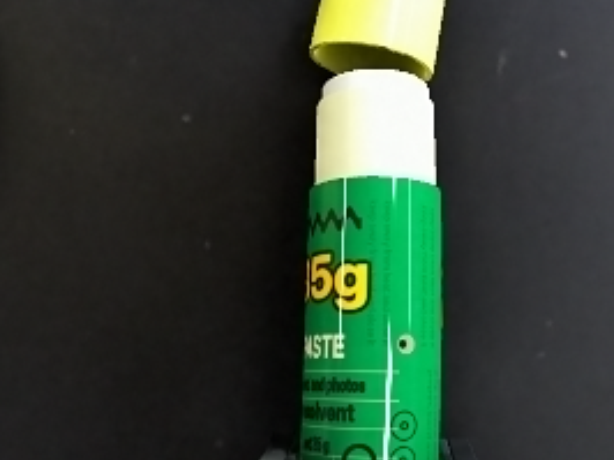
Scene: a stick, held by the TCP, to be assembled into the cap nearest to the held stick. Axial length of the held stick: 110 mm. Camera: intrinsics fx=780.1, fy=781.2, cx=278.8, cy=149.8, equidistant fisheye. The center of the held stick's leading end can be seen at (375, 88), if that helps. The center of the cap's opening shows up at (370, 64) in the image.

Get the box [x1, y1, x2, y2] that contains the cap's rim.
[315, 43, 426, 84]

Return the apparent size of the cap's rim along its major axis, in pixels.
113 px

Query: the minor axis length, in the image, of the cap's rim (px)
35 px

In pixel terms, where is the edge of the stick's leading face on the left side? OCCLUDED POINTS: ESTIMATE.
(322, 87)

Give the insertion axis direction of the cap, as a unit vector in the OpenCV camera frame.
[0.21, -0.96, 0.19]

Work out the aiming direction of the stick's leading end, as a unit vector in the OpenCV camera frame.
[0.04, -0.95, 0.30]

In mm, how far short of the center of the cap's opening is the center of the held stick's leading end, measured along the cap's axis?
6.7 mm

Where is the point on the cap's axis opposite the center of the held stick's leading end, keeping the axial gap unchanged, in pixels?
(365, 91)

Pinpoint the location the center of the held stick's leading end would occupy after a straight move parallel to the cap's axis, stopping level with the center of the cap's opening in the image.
(380, 62)

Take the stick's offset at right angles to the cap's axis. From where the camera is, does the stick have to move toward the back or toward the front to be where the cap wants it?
back

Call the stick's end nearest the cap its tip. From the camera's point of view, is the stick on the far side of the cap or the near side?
The near side

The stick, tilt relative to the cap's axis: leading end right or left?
Left

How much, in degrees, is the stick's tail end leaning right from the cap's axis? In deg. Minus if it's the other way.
10.3

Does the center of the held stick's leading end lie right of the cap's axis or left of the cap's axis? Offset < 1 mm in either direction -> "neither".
Right

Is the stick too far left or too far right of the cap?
right

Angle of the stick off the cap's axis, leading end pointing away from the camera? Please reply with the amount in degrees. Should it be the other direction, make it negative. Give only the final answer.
5.8

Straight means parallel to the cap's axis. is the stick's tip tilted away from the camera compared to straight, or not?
yes
